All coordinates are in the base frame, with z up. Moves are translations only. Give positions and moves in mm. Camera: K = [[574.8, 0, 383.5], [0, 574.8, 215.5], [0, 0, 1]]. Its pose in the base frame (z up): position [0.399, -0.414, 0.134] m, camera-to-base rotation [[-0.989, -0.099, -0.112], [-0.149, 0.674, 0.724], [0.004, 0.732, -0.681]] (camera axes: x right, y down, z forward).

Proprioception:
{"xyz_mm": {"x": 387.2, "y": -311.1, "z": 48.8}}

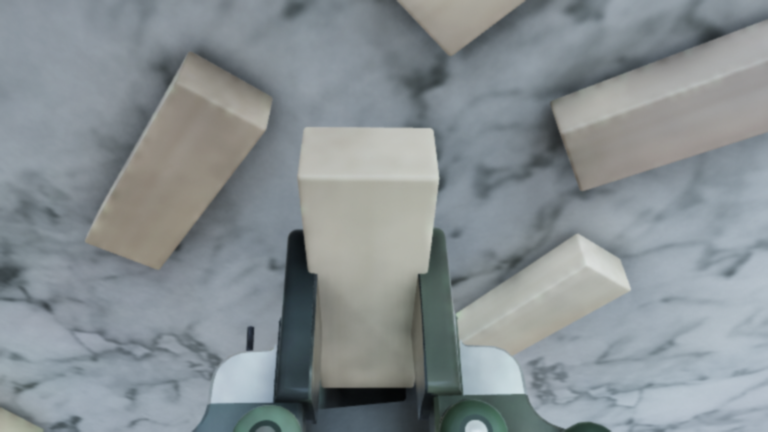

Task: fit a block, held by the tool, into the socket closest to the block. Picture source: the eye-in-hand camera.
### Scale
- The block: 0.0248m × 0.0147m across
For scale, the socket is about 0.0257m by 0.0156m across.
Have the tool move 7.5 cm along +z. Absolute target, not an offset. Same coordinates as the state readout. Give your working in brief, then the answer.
Now at {"x": 387.2, "y": -311.1, "z": 48.8}
Move by {"x": 0.0, "y": 0.0, "z": 75.0}
x: 387.2 + 0.0 = 387.2
y: -311.1 + 0.0 = -311.1
z: 48.8 + 75.0 = 123.8
Answer: {"x": 387.2, "y": -311.1, "z": 123.8}
